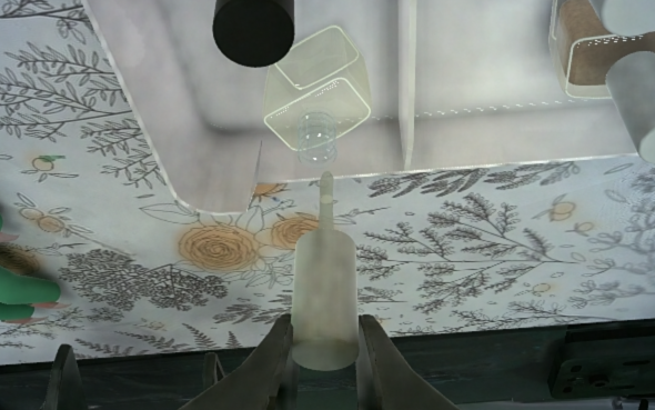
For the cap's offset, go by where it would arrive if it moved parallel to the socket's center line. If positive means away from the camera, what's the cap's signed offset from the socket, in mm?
+2.7 mm
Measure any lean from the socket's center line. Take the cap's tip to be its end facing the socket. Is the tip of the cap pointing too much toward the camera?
No
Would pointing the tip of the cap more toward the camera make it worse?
No
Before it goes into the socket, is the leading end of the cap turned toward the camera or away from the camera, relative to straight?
away
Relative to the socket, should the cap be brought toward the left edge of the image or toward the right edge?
It should be brought toward the left edge.
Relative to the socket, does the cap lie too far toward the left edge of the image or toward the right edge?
It lies too far toward the right edge.
